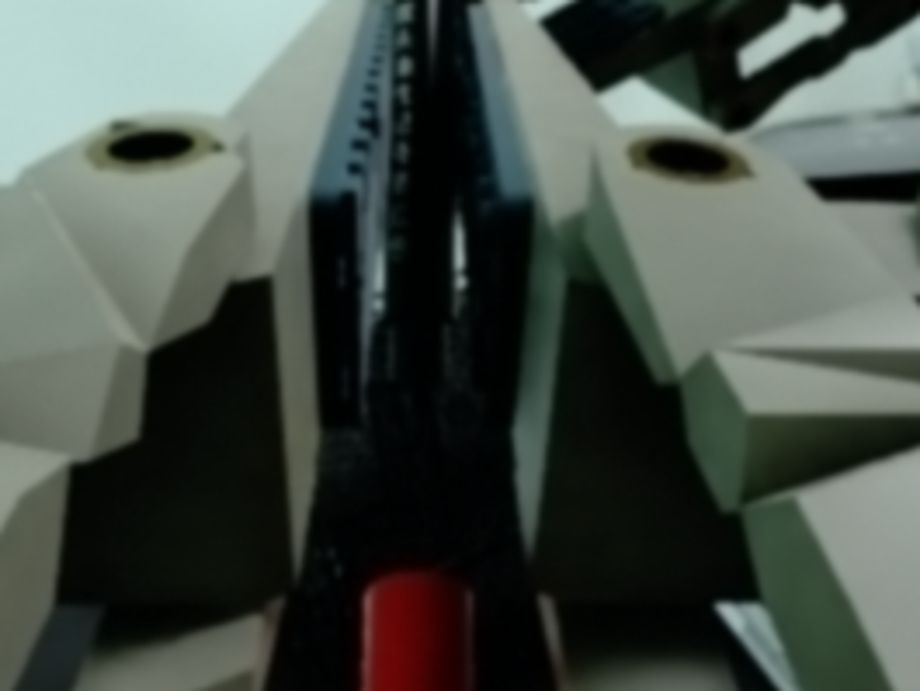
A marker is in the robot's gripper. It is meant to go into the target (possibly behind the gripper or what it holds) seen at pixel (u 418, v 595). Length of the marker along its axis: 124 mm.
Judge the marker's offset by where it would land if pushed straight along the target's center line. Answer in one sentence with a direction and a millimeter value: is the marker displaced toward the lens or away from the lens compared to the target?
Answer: It is displaced 2.4 mm away from the lens.
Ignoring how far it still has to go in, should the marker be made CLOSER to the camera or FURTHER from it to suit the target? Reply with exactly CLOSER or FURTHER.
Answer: CLOSER
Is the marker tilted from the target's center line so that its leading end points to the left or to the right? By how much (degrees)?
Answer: 0.3° left
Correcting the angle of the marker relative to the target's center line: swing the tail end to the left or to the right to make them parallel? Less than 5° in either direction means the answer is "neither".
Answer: neither
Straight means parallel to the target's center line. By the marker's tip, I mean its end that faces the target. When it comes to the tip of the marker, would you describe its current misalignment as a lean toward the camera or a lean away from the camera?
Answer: Away
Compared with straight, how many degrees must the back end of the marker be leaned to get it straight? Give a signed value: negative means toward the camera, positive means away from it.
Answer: +28.0°
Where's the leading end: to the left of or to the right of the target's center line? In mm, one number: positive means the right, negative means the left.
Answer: -0.3
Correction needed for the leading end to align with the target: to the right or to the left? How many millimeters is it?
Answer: 0.3 mm right
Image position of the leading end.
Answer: (417, 423)
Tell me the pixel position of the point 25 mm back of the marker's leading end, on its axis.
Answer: (420, 214)
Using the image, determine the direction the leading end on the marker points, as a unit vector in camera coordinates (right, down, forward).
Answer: [0.00, 0.93, -0.36]
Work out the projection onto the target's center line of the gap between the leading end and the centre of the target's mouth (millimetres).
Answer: 19.9
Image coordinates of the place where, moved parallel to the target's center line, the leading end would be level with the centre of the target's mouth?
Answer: (414, 606)
